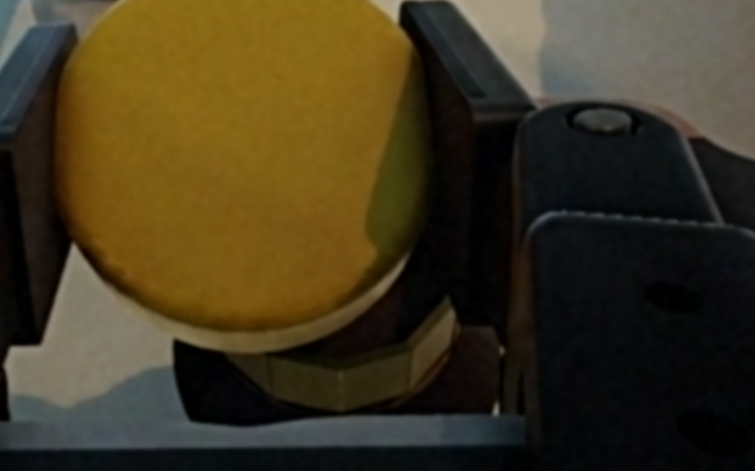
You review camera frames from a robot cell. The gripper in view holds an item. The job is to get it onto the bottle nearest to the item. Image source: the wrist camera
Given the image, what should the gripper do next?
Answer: Swing the item's back end 3° left and 17° away from the camera, pivoting on its bottom. Shift the item 9.9 mm right and 3.0 mm away from the camera. Then guide it straight on.
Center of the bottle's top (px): [328, 245]
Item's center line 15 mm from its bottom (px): [241, 128]
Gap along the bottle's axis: 21.6 mm
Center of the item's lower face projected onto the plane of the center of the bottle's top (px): [257, 268]
